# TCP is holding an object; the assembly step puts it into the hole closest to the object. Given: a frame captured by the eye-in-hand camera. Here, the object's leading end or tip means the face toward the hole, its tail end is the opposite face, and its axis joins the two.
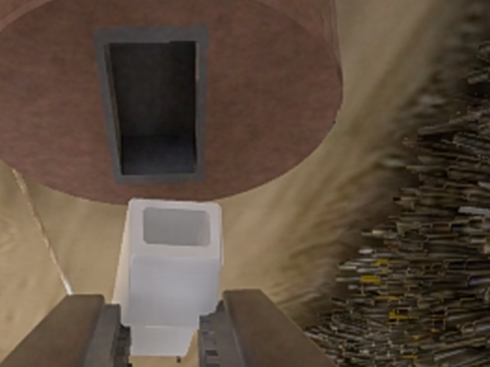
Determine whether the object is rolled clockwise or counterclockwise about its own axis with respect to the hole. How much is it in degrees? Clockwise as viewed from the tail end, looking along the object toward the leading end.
clockwise, 9 degrees
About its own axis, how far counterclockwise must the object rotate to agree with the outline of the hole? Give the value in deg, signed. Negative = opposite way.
9
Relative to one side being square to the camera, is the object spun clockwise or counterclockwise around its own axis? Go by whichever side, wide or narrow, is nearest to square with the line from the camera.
clockwise
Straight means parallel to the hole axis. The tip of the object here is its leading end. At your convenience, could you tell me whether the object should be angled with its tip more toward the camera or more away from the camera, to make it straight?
Toward
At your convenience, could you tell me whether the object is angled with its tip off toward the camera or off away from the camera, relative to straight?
Away
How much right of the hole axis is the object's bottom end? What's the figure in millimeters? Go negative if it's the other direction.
0.1
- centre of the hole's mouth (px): [155, 116]
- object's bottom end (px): [160, 260]
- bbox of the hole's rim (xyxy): [102, 41, 199, 175]
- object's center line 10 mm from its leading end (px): [162, 337]
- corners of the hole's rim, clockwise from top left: [102, 43], [199, 41], [197, 173], [121, 175]
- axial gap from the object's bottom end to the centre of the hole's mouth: 19.5 mm
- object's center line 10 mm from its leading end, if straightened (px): [162, 339]
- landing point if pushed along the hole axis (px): [156, 118]
